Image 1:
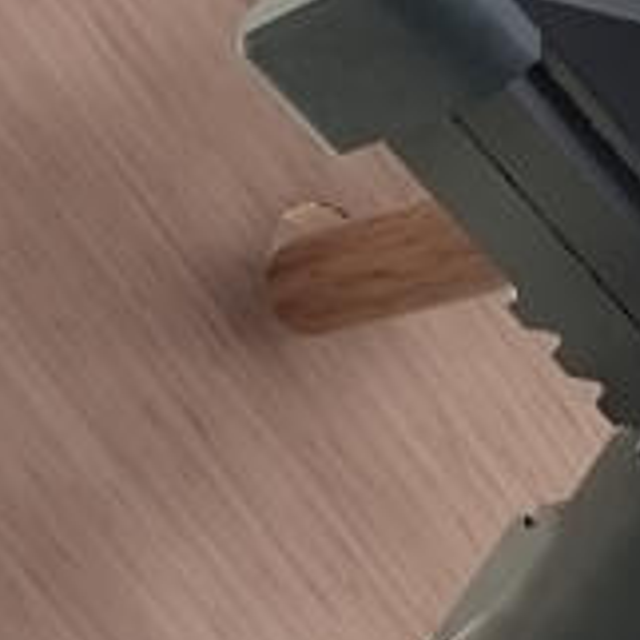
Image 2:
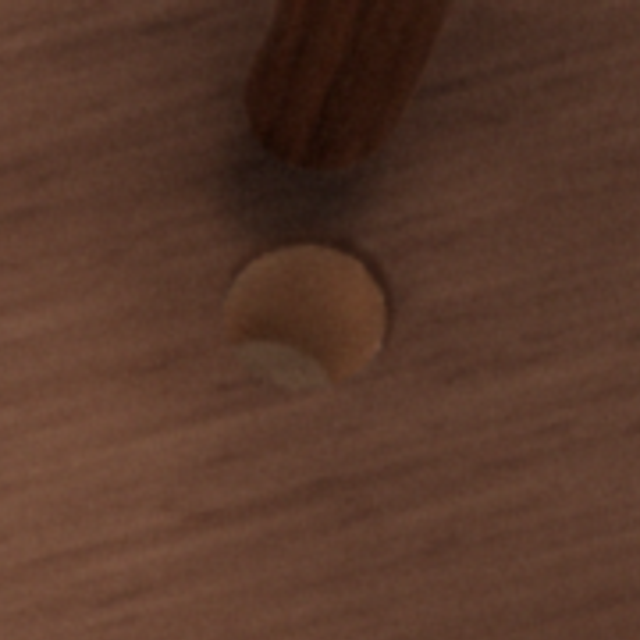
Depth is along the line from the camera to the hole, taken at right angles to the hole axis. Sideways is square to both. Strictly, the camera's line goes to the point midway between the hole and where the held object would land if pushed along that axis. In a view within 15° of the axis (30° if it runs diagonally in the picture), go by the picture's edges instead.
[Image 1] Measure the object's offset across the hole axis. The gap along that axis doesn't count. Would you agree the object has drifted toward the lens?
Yes
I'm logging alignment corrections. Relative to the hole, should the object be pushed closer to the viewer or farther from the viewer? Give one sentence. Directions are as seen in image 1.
It should be pushed farther from the viewer.
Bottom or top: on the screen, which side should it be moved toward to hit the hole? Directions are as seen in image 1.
top
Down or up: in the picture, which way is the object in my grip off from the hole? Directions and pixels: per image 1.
down
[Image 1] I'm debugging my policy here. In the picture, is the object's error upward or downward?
Downward
